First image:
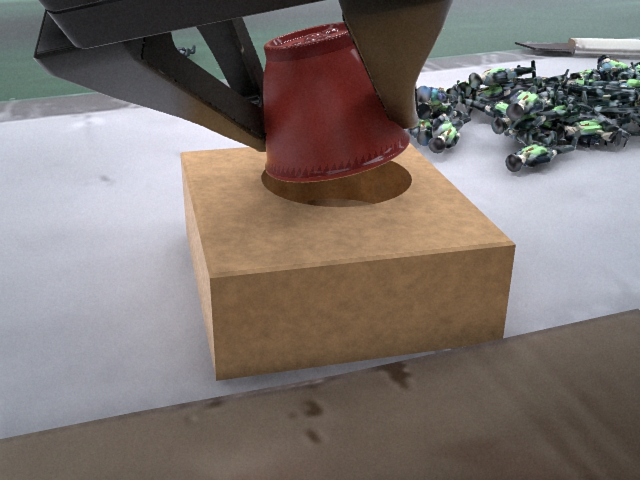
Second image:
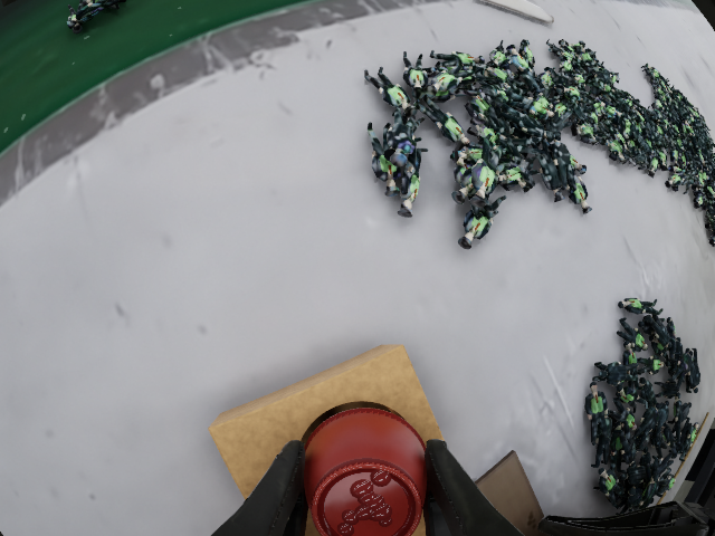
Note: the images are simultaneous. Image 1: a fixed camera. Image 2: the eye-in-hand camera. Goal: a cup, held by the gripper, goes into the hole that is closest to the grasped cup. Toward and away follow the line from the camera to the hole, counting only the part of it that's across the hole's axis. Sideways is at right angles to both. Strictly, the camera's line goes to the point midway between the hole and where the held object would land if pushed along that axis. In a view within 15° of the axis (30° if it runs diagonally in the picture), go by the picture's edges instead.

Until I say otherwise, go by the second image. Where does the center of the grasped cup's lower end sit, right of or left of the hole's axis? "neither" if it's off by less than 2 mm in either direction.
neither

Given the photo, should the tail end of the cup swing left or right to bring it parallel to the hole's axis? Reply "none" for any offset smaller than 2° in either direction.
right

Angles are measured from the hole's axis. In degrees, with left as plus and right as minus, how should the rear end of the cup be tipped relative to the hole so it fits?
-11°

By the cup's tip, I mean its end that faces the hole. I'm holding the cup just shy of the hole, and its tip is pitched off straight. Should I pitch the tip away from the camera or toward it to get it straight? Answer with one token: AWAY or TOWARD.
TOWARD

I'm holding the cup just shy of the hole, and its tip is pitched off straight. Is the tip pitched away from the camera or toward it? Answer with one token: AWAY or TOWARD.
AWAY

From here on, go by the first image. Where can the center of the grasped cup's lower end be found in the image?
(337, 154)

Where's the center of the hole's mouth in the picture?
(336, 176)

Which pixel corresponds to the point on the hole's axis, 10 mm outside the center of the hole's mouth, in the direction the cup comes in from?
(337, 141)

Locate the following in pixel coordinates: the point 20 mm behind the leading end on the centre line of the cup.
(321, 80)

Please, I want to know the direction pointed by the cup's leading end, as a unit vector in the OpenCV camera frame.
[0.21, 0.89, 0.39]

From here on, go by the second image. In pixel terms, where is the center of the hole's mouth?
(359, 460)

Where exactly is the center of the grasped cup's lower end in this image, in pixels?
(364, 467)

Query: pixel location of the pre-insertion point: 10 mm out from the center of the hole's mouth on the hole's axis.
(367, 470)

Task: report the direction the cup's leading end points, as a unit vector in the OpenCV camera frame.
[0.01, 0.22, 0.98]

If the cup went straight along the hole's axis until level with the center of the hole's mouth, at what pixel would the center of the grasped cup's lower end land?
(360, 461)

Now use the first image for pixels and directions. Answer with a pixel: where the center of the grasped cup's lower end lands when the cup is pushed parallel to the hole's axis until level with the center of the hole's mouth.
(337, 176)

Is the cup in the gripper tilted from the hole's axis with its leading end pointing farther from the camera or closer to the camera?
closer

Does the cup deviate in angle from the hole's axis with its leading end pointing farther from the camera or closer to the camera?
closer
